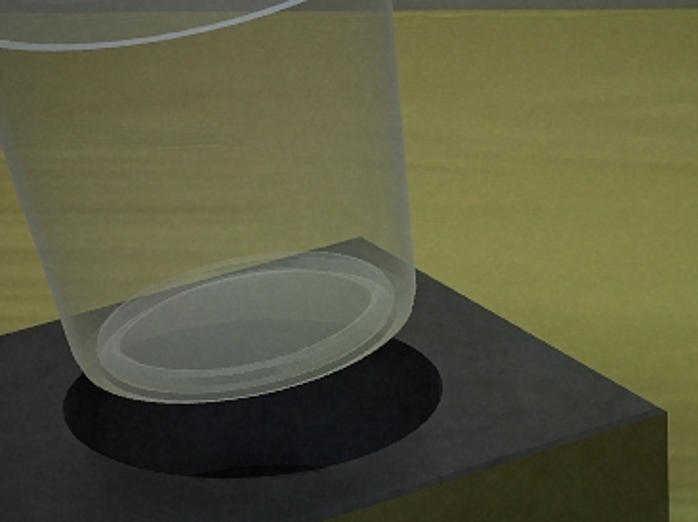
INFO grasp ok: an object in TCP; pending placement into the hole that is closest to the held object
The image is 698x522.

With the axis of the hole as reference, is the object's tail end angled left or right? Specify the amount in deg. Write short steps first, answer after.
Leading end at [248, 333]
30 mm back along its center line: [202, 115]
If it were straight, that would be at [233, 112]
The difference has a component of 31.2 px left
At about 8.09 px/mm, that's 31.2 / 8.09 = 3.9 mm
Its tail end leans asin(3.9 / 30) = 7° that way, so its leading end points right
So: left, 7°

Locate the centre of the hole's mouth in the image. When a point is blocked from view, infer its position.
[253, 394]

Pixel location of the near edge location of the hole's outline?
[258, 477]

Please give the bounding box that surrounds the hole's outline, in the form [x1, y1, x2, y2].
[63, 319, 442, 478]

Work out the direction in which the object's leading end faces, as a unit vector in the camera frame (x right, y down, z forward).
[0.16, 0.90, 0.41]

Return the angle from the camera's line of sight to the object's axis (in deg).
67°

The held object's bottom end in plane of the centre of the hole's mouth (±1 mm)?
no

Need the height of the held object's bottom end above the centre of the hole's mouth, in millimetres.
8.8 mm

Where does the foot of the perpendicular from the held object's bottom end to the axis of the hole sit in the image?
[248, 332]

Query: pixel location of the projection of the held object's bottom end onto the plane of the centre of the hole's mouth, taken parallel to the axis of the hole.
[252, 396]

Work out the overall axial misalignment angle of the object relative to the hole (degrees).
7°
